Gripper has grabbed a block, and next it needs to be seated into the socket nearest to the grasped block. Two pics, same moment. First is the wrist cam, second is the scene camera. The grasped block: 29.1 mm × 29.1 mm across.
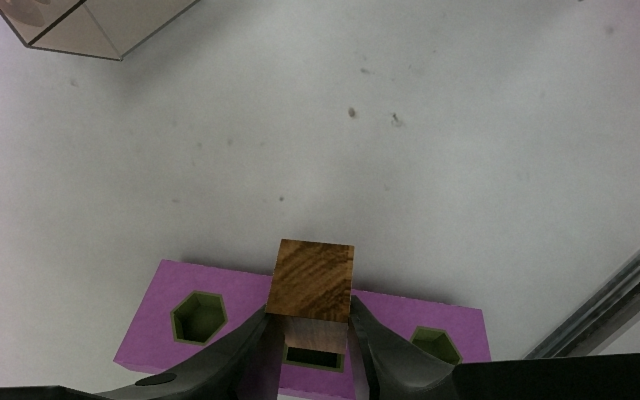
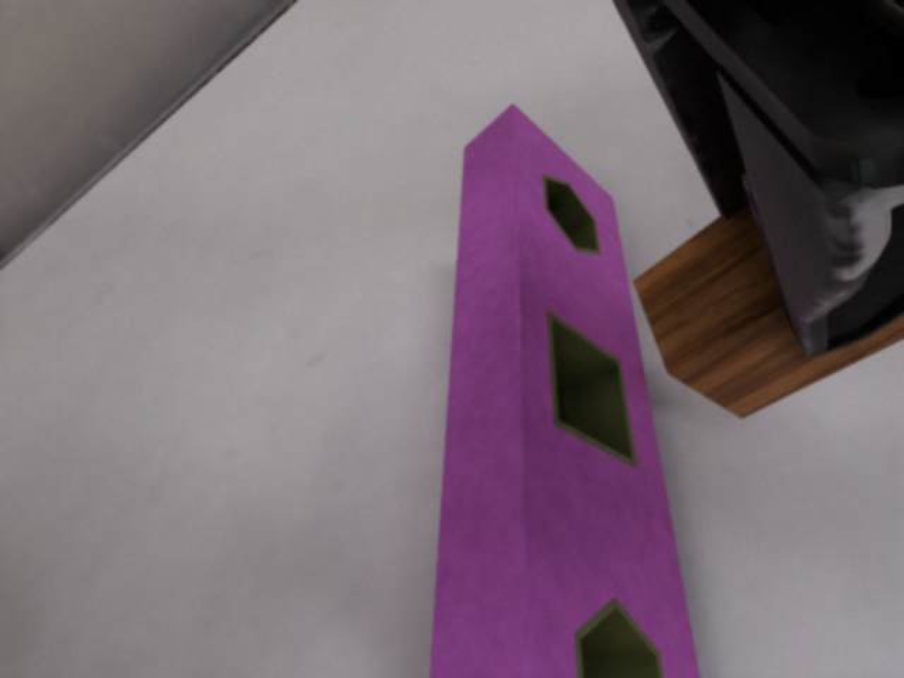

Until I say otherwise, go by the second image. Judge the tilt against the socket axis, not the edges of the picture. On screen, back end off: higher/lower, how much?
Higher, 9°
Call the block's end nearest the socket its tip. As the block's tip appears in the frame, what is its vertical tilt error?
Tip tilted down
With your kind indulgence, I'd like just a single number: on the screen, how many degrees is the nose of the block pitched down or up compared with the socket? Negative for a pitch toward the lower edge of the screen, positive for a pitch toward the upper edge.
-9°
